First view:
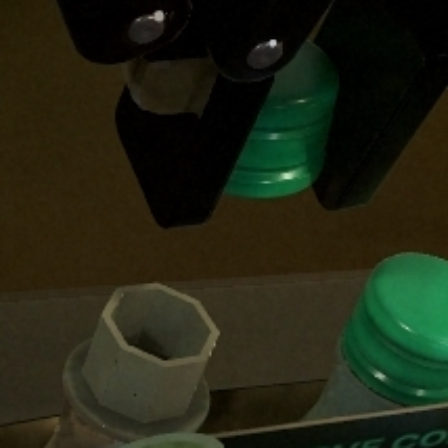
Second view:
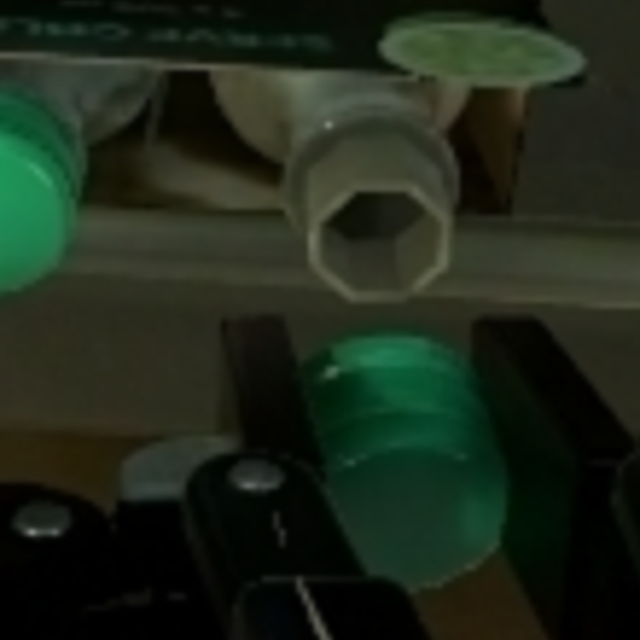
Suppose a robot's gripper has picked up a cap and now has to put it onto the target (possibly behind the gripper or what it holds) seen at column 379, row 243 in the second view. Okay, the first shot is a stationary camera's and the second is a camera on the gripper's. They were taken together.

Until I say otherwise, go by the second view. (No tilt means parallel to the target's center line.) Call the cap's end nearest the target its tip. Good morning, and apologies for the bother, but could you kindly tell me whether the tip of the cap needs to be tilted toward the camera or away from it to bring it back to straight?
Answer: Away

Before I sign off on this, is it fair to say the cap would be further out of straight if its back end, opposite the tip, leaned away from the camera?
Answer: Yes

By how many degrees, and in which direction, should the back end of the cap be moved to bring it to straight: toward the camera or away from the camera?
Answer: 9°, toward the camera

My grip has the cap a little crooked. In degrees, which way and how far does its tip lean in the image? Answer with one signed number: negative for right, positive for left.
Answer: 3°

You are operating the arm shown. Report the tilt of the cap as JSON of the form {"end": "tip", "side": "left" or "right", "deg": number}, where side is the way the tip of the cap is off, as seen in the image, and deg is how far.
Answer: {"end": "tip", "side": "left", "deg": 3}

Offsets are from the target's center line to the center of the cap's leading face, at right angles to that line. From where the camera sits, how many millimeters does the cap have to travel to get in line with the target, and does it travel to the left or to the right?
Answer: 4 mm, to the right
